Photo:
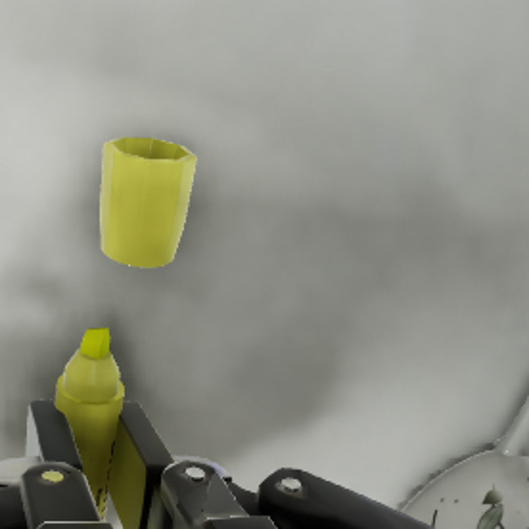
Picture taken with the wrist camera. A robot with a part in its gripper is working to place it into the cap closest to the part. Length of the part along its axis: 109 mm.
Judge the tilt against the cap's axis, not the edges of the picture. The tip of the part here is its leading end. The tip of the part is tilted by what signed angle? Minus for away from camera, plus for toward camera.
-4°
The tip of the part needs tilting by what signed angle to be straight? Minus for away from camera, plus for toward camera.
+4°
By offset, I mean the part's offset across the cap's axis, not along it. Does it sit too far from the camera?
No.
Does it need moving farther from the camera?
Yes.
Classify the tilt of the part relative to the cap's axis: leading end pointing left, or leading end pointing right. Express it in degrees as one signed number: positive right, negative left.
-1
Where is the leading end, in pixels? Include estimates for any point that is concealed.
[99, 325]
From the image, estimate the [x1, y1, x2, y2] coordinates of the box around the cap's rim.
[104, 238, 170, 266]
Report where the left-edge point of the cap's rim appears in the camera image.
[104, 246]
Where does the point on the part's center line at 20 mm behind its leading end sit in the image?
[90, 401]
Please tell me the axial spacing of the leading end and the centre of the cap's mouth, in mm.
16.3
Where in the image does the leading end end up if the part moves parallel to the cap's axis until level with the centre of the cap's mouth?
[107, 259]
